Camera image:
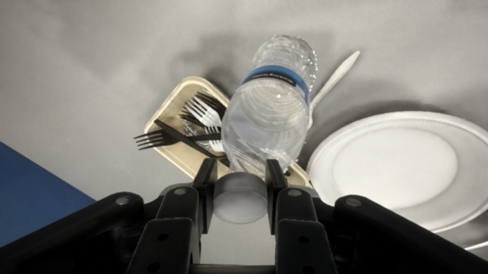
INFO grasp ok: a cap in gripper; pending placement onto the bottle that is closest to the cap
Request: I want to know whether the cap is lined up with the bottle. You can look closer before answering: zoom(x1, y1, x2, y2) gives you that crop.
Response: zoom(190, 150, 300, 260)
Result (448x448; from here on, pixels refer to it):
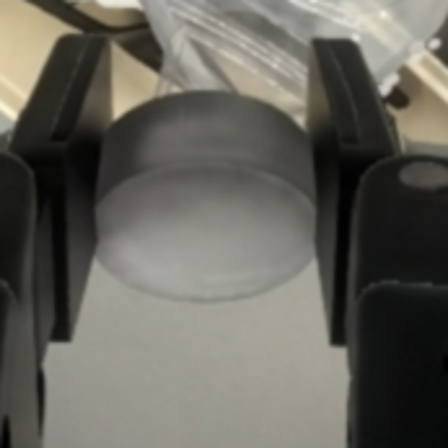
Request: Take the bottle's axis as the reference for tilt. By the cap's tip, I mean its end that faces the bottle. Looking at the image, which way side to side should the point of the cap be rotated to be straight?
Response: Right
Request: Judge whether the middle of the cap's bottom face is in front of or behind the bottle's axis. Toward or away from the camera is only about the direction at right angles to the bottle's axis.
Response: Behind
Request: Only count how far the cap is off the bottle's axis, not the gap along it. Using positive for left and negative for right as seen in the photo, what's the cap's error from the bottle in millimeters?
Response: +1.5 mm
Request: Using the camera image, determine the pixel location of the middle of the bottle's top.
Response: x=230, y=121
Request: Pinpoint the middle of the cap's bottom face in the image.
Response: x=205, y=163
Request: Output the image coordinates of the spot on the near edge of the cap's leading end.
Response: x=229, y=87
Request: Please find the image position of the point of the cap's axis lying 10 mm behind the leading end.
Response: x=205, y=226
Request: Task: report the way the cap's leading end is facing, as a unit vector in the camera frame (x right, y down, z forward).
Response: [-0.01, -0.62, 0.79]
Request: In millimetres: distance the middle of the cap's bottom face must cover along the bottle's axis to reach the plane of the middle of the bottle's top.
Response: 6.5 mm
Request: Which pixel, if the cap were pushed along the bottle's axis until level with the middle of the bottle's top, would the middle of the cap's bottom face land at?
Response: x=217, y=127
